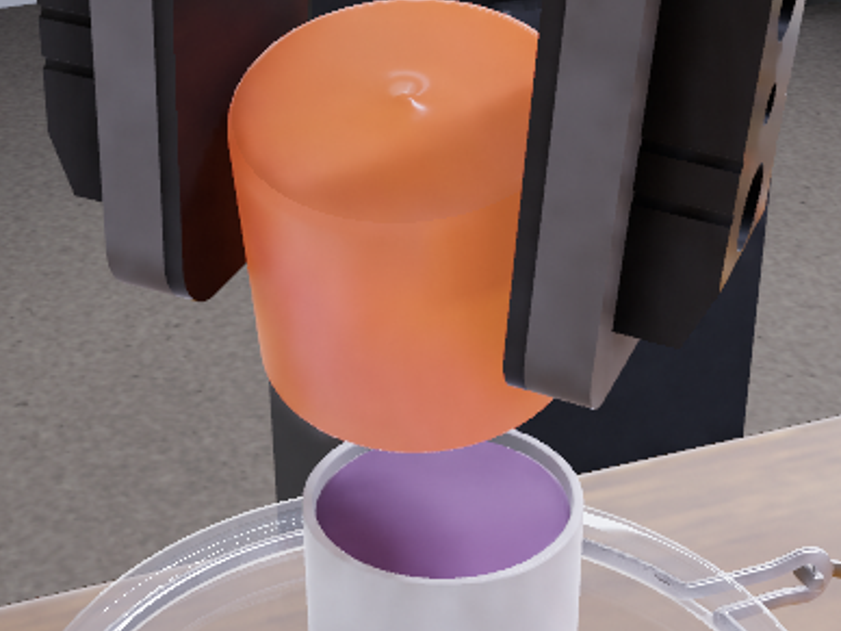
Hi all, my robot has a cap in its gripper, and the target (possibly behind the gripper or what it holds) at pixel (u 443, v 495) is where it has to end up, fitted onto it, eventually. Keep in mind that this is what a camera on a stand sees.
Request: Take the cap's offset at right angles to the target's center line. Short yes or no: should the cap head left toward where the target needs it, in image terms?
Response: No

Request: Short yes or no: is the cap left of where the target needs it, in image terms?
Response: Yes

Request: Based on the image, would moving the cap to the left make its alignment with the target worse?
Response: Yes

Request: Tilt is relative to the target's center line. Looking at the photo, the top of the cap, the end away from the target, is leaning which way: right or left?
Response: left

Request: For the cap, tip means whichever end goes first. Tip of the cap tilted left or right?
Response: Right

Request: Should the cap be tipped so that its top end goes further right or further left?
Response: right

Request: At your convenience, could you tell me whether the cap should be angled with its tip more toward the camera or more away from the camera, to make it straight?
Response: Toward

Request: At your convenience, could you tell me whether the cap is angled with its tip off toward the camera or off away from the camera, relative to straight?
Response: Away

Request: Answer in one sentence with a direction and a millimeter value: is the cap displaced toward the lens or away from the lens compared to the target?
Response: It is displaced 1.0 mm away from the lens.

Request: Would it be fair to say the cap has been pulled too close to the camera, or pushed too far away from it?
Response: pushed

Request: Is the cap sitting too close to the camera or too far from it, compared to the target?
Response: Too far
